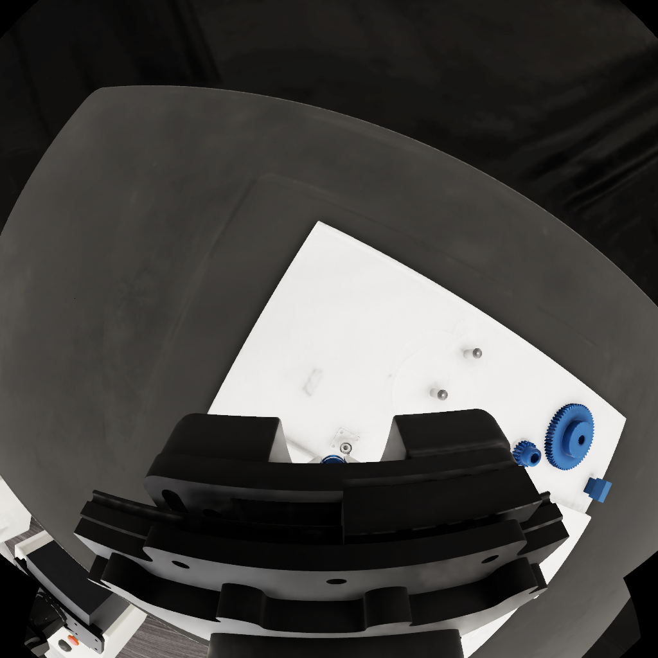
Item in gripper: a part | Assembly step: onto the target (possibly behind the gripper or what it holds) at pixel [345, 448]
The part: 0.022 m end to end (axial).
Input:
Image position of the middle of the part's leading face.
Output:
(333, 466)

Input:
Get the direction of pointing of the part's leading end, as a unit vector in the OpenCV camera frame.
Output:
[0.00, 0.33, 0.95]

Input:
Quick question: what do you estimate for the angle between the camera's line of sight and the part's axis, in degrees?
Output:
7°

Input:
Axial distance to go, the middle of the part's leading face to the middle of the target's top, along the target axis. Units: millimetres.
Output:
Unclear from this far: roughly 34 to 56 mm. A closer look would help.

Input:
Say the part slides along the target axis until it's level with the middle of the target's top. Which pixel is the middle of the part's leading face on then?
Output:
(332, 449)

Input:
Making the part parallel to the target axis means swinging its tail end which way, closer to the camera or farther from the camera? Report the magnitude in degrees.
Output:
Unclear from this view: probably between 19° closer and 22° farther. A closer look or another angle would help.

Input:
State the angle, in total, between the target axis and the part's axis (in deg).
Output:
12°
